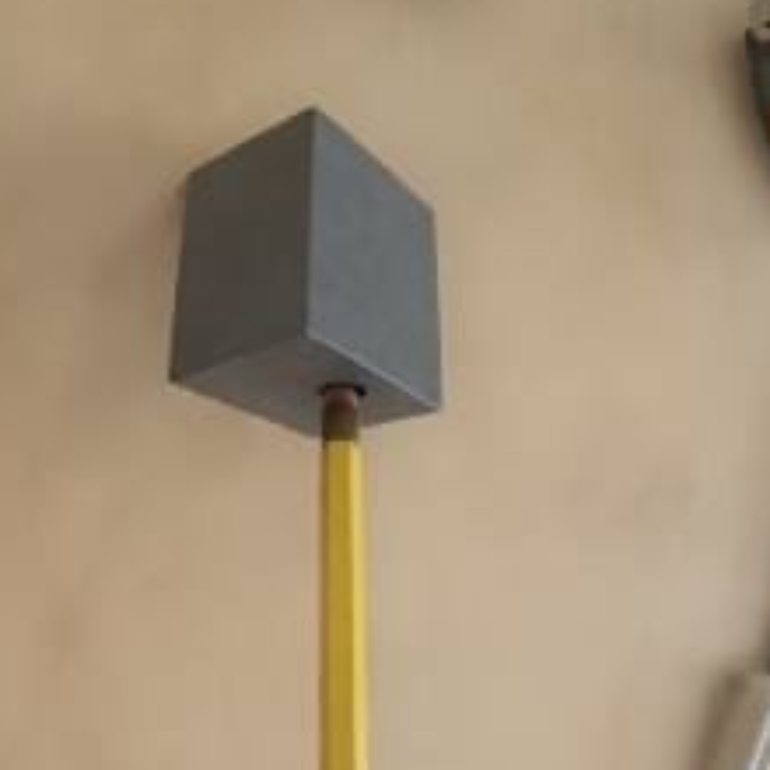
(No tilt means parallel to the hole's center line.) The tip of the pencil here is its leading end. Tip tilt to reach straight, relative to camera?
17.8° toward the camera.
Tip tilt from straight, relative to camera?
17.8° away from the camera.
